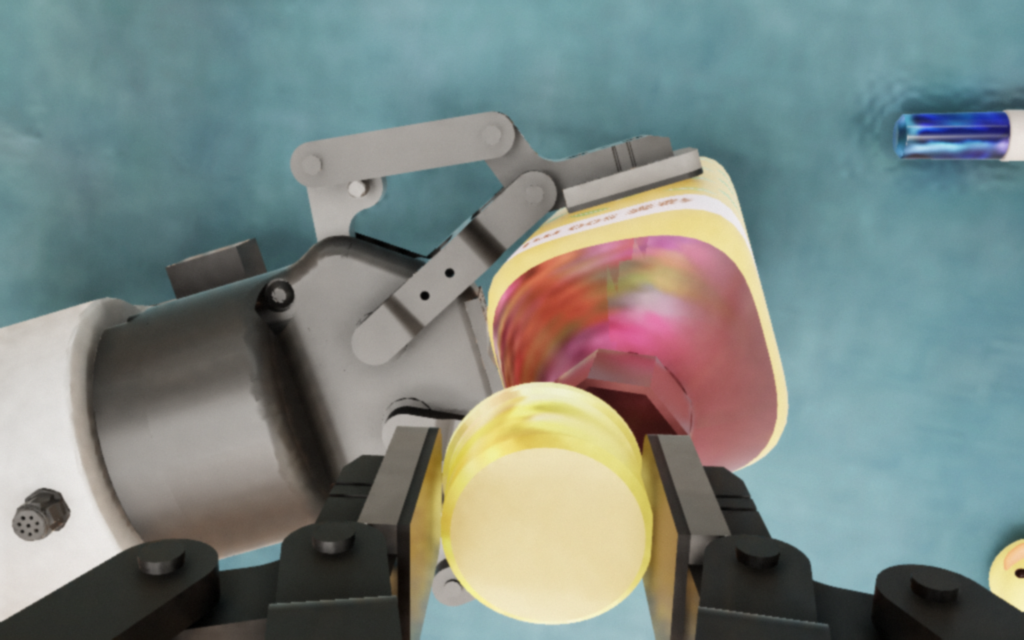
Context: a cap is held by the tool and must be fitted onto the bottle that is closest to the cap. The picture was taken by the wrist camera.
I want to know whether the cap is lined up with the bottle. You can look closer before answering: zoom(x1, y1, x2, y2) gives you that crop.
zoom(330, 160, 810, 640)
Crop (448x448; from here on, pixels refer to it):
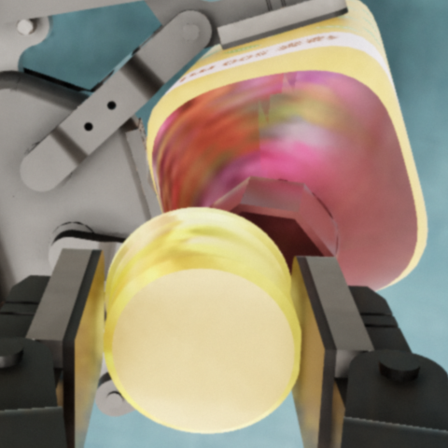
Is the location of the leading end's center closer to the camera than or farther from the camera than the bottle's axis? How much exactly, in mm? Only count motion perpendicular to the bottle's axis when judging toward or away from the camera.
4.6 mm farther
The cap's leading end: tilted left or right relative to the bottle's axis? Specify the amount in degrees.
9 degrees left
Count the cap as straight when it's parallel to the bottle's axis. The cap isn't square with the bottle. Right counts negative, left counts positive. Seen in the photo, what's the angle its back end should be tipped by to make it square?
9°
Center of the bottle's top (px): (260, 274)
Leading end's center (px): (198, 293)
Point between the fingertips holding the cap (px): (197, 320)
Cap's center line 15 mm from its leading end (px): (199, 329)
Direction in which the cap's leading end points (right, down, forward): [0.02, -0.25, 0.97]
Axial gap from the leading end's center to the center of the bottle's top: 6.4 mm
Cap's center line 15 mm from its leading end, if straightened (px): (184, 328)
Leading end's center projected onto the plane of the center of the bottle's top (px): (204, 279)
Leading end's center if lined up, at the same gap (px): (257, 287)
